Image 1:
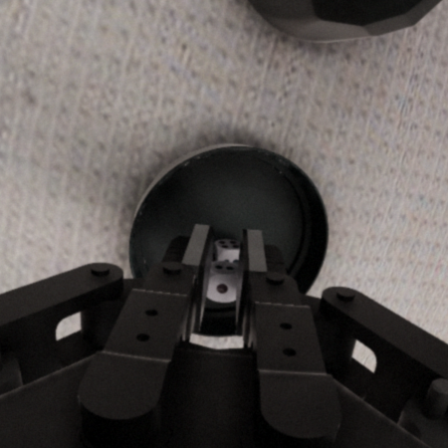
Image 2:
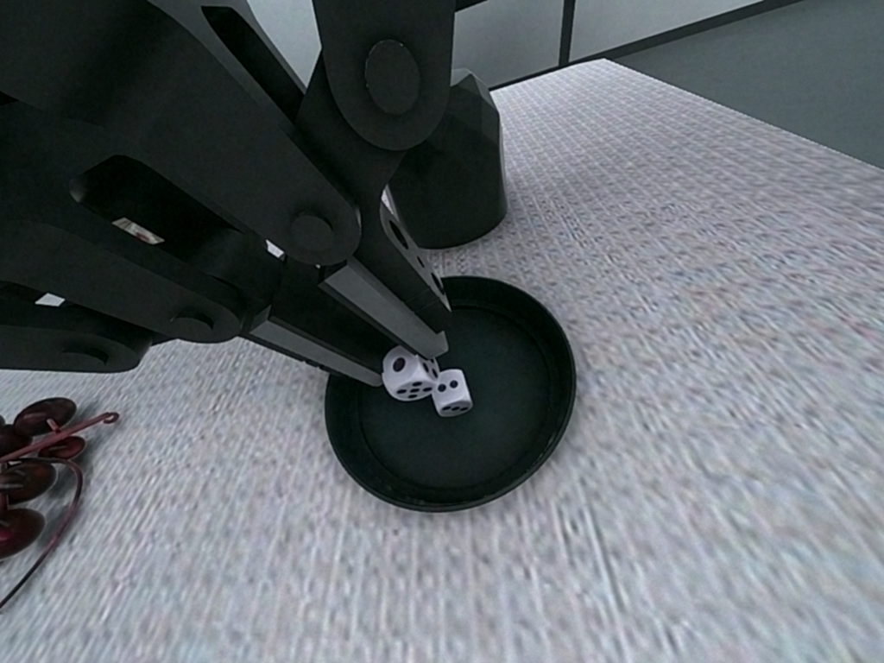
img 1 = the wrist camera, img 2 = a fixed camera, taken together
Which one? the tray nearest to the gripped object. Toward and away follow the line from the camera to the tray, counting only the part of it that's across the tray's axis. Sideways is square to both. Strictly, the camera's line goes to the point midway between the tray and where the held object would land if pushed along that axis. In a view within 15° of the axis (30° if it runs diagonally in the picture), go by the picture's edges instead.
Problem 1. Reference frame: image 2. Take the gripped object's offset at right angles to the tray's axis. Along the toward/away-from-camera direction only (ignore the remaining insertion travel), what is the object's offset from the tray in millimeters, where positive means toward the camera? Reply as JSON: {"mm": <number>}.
{"mm": 6.1}
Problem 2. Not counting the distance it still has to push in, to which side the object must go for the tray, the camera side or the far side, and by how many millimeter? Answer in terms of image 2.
To the far side, 6.1 mm.
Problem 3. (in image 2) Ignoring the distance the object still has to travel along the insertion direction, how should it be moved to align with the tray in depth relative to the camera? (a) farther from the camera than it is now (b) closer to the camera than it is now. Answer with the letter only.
a
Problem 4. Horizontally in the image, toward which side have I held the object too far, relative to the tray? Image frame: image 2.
The left.
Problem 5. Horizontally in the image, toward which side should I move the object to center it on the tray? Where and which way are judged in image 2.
The right.
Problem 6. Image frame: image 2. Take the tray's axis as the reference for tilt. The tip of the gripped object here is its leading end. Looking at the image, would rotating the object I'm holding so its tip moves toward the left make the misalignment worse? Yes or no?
No
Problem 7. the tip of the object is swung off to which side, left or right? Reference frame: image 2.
right
